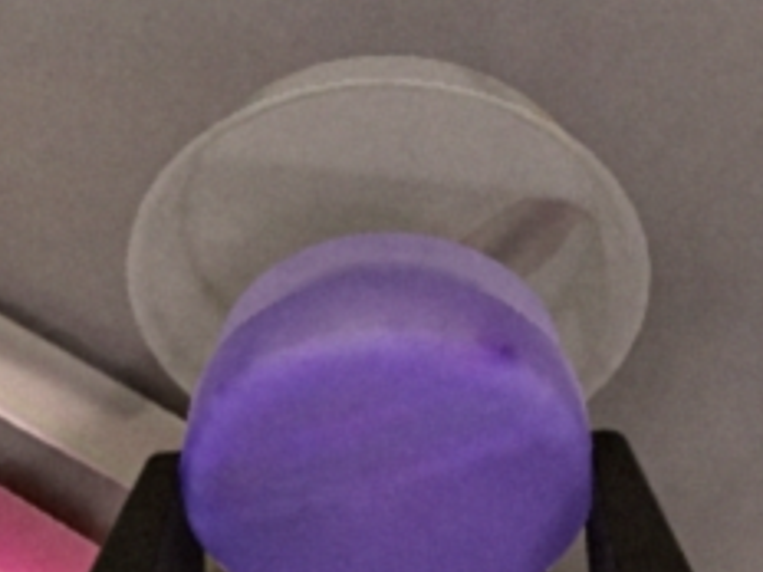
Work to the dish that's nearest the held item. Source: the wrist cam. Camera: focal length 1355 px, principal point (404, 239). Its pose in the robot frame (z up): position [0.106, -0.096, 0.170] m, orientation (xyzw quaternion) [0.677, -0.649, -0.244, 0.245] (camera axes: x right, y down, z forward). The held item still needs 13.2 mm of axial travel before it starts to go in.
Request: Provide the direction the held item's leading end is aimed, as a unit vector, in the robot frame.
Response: [-0.13, 0.01, -0.99]
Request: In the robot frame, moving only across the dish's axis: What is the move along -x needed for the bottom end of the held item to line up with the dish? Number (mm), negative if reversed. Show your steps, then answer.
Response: Move right ≈ -0.3 mm, along [0.01, -1.00, 0.00]
Move farther from the camera ≈ 0.3 mm, along [-1.00, -0.01, 0.00]
x: -0.3 × 0.01 + 0.3 × -1.0 = -0.3 mm
Answer: 0.3
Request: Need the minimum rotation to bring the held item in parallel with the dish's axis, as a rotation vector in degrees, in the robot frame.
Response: [-1, -7, 0]
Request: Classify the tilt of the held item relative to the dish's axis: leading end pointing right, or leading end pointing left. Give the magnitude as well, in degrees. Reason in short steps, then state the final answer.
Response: Leading end at (388, 375)
10 mm back along its center line: (388, 437)
If it were straight, that would be at (386, 446)
The difference has a component of 1.2 px right
At about 9.79 px/mm, that's 1.2 / 9.79 = 0.1 mm
Its back end leans asin(0.1 / 10) = 1° that way, so its leading end points left
Answer: 1° left
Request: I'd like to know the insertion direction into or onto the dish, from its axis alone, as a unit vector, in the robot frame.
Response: [0.00, 0.00, -1.00]
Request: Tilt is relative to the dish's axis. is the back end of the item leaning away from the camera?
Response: no
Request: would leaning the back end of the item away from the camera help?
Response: yes
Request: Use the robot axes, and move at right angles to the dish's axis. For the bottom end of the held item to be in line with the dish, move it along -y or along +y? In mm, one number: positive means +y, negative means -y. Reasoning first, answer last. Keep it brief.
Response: Move right ≈ -0.3 mm, along [0.01, -1.00, 0.00]
Move farther from the camera ≈ 0.3 mm, along [-1.00, -0.01, 0.00]
y: -0.3 × -1.0 + 0.3 × -0.01 = 0.3 mm
Answer: 0.3
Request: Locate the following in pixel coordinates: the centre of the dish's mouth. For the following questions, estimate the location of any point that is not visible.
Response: (388, 294)
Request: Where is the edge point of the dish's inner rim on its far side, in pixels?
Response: (383, 456)
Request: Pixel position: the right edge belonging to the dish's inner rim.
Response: (634, 301)
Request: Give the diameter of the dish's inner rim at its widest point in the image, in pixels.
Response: 491
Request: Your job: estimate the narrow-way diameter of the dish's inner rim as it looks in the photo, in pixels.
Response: 361
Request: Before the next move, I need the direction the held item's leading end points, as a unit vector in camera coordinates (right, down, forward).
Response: [0.00, -0.55, 0.84]
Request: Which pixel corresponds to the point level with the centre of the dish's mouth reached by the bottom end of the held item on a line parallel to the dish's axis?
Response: (390, 292)
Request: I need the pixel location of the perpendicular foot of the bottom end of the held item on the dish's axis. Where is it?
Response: (385, 377)
